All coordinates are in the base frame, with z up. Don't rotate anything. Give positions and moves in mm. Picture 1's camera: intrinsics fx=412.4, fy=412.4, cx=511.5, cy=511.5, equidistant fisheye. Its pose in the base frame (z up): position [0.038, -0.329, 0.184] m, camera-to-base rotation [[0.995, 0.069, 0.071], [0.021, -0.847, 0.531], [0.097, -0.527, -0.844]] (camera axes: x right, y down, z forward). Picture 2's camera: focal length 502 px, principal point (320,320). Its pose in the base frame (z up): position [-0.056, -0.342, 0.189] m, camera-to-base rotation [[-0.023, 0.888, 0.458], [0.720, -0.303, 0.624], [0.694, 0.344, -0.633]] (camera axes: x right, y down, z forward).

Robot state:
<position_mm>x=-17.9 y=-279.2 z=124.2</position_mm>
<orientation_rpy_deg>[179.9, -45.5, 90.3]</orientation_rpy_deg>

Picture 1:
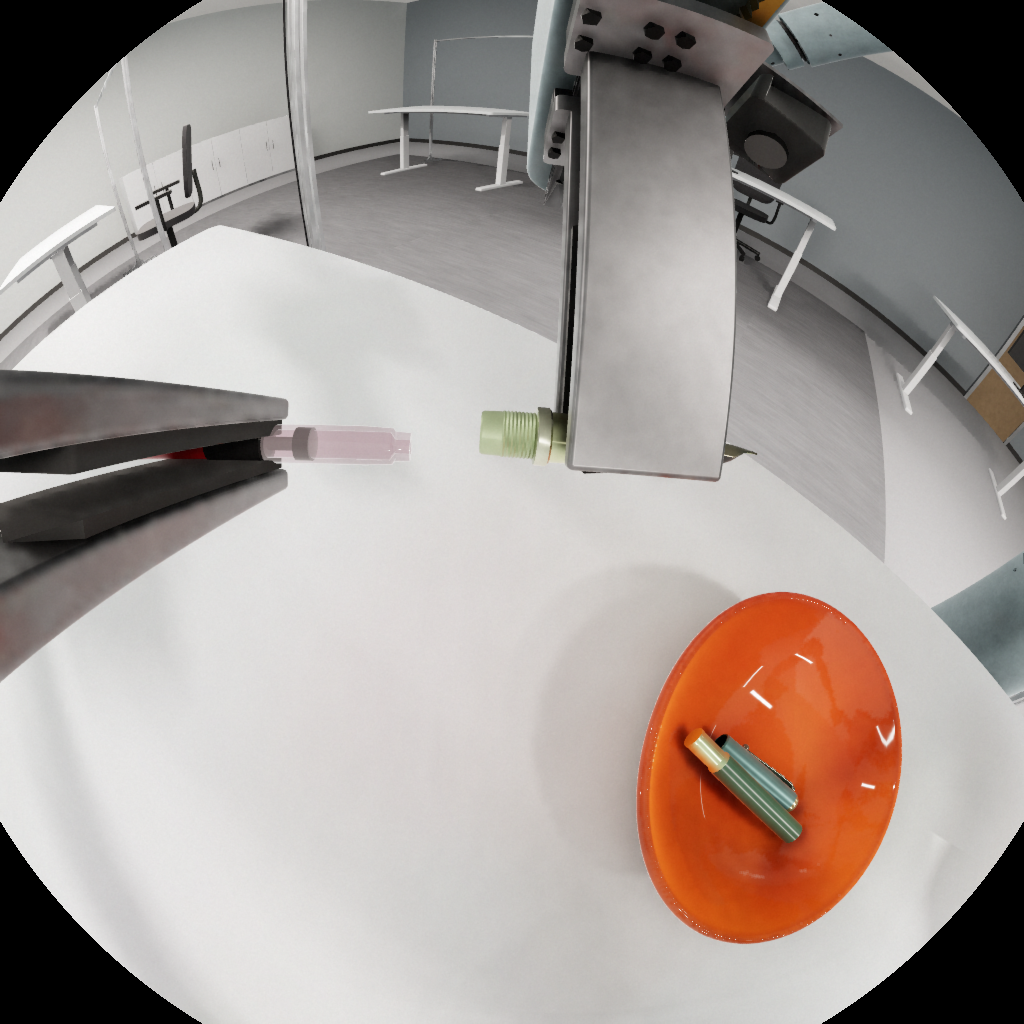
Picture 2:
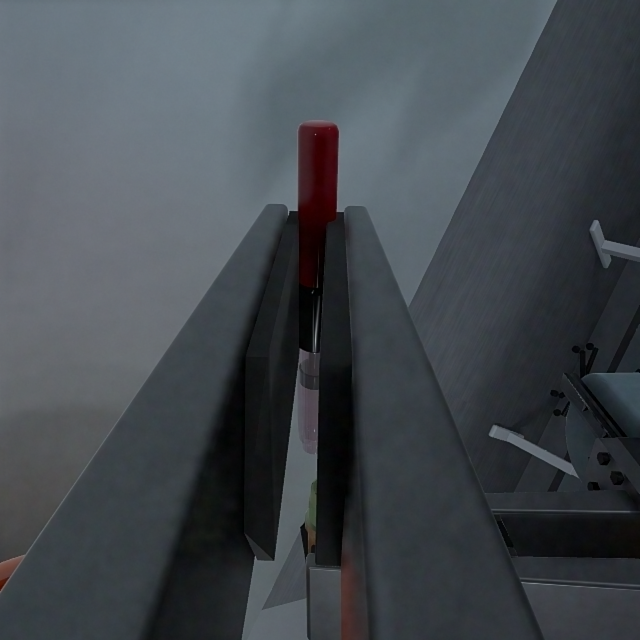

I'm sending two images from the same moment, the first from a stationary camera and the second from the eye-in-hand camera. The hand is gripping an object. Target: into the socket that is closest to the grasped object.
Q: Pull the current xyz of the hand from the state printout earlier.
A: x=-17.9 y=-279.2 z=124.2
